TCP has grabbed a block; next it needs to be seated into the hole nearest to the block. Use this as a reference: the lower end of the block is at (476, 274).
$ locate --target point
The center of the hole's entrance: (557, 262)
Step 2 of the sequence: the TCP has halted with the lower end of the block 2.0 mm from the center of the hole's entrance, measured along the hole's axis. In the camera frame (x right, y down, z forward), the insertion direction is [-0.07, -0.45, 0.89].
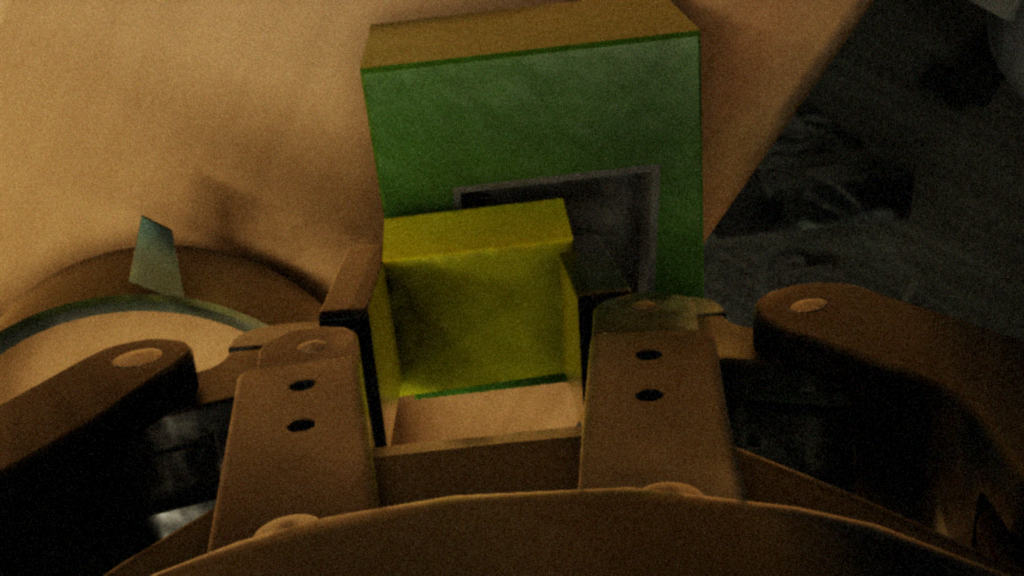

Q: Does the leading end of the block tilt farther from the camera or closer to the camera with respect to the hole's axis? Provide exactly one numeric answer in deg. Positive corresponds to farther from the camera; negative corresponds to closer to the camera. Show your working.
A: Leading end at (476, 274)
10 mm back along its center line: (478, 307)
If it were straight, that would be at (478, 301)
The difference has a component of 5.8 px farther from the camera
At about 5.47 px/mm, that's 5.8 / 5.47 = 1.1 mm
Its tail end leans asin(1.1 / 10) = 6° that way, so its leading end points closer to the camera
So: -6
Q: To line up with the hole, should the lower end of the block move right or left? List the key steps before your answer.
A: Leading end at (476, 274), hole at (557, 262)
Gap along the axis ≈ 2.0 mm
Pushed straight in, it lands at (475, 269)
Its miss has a component of 81.5 px left
Scale that way ≈ 5.79 px/mm
Offset = 81.5 / 5.79 = 14.1 mm
So: Right
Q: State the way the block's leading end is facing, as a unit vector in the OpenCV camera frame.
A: [-0.08, -0.54, 0.84]
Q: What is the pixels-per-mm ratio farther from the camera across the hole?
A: 5.2
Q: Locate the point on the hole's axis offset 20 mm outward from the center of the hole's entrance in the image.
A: (570, 317)
